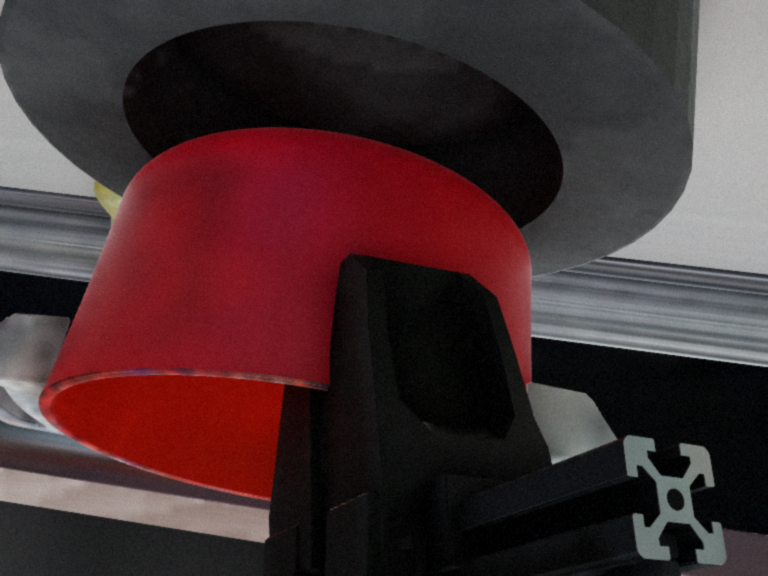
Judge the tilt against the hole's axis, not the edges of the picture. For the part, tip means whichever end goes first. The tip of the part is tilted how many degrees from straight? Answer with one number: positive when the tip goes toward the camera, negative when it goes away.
-4°

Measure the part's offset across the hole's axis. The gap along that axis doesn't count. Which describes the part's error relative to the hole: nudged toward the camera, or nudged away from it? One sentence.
It's nudged away from the camera.

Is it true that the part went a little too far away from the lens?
Yes

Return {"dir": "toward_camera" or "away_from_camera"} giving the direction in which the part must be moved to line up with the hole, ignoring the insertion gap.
{"dir": "toward_camera"}
